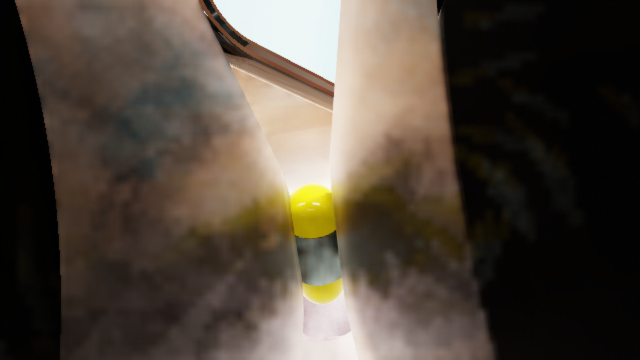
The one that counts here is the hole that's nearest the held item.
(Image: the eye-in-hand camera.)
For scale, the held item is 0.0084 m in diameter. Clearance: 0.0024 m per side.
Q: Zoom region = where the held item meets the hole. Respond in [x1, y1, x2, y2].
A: [210, 120, 450, 360]
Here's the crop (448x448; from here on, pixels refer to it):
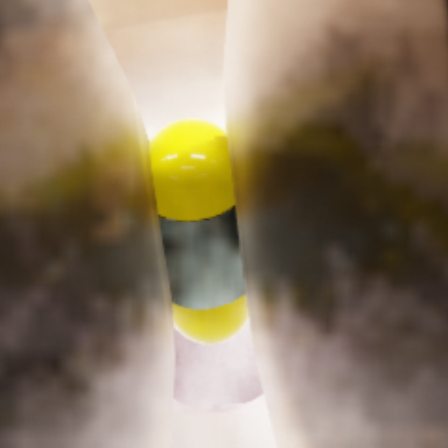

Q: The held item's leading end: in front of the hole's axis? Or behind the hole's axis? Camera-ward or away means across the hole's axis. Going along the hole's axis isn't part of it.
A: In front

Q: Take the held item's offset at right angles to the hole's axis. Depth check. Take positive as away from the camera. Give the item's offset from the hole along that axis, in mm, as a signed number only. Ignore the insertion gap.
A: -3

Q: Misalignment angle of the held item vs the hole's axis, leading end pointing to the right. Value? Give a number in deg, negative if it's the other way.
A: 1
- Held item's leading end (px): (214, 332)
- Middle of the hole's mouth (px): (219, 356)
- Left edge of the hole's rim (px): (150, 365)
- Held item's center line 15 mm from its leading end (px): (195, 195)
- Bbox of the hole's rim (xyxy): [151, 310, 287, 408]
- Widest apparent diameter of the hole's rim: 137 px
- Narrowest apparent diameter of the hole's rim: 97 px
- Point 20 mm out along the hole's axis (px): (198, 185)
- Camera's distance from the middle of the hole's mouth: 10.1 cm
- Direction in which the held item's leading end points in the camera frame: [0.11, 0.86, 0.49]
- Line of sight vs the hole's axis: 47°
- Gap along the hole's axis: 6 mm
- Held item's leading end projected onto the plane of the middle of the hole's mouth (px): (220, 382)
